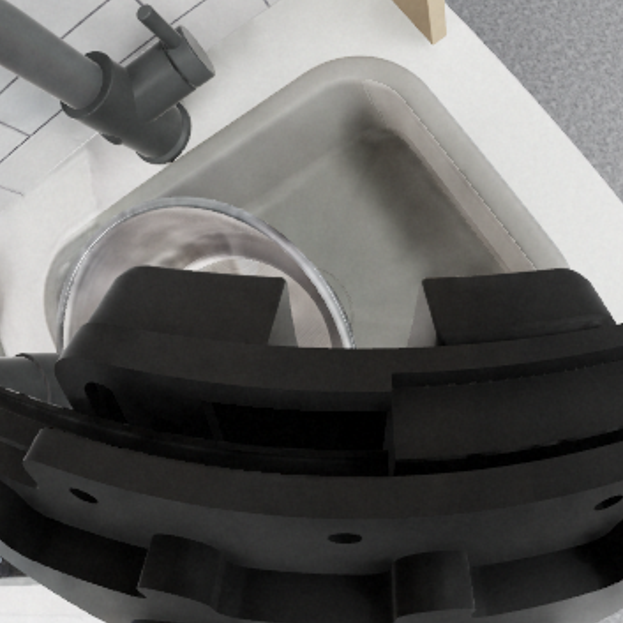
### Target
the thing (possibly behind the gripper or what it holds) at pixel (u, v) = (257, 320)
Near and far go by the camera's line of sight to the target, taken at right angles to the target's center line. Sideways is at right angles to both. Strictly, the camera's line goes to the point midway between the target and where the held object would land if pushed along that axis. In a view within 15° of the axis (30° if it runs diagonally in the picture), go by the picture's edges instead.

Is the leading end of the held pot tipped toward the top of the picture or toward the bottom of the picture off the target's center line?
up

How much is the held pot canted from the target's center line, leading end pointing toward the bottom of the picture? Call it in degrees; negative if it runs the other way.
-3.5

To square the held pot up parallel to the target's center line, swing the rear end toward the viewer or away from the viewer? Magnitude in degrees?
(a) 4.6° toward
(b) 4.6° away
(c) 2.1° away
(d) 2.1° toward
d

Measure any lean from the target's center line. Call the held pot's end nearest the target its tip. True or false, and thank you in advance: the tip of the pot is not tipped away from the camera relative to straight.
True

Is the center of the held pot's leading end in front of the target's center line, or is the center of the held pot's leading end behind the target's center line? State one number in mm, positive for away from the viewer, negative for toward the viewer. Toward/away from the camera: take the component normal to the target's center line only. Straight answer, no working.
6

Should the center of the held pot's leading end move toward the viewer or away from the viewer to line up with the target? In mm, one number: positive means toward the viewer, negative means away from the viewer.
6

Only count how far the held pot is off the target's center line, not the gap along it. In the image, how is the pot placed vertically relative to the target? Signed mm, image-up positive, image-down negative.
-11 mm
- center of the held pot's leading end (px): (241, 348)
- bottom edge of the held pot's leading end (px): (271, 445)
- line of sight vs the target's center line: 22.9°
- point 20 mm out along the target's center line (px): (238, 323)
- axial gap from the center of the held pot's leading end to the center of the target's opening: 10 mm
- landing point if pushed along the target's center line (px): (250, 346)
